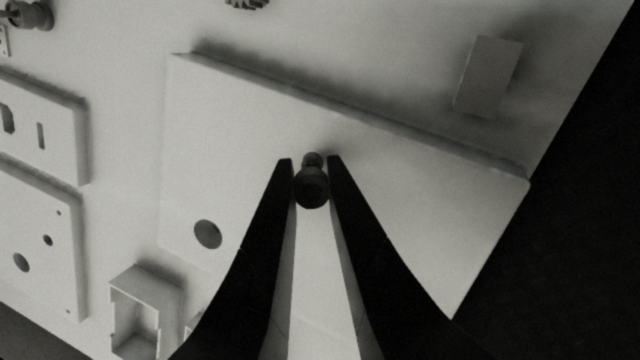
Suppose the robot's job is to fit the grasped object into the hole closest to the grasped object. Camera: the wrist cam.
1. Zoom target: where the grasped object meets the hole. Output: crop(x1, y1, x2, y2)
crop(220, 90, 340, 210)
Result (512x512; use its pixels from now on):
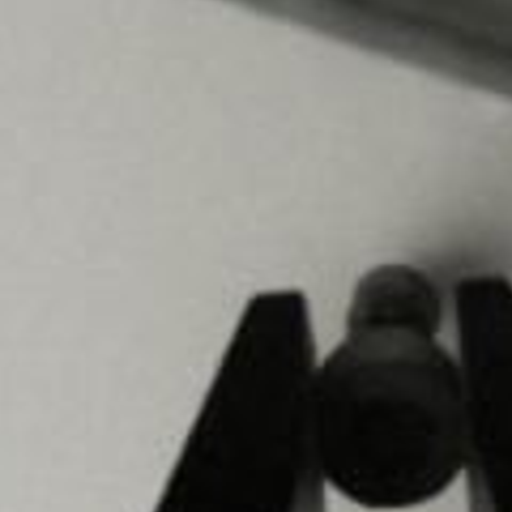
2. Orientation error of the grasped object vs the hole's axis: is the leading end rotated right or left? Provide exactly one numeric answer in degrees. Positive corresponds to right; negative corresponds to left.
-22
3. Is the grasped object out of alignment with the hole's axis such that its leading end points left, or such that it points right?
left
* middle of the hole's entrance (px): (396, 310)
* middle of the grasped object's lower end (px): (387, 322)
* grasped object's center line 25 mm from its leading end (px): (390, 420)
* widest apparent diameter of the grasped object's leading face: 86 px
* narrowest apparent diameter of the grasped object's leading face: 81 px
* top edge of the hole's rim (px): (396, 264)
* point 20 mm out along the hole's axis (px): (309, 381)
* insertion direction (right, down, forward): [0.35, -0.34, 0.87]
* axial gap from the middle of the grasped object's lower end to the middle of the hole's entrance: 3 mm
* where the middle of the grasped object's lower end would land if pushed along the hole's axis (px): (401, 311)
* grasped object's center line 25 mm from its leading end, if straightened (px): (269, 419)
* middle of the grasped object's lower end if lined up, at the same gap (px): (383, 321)
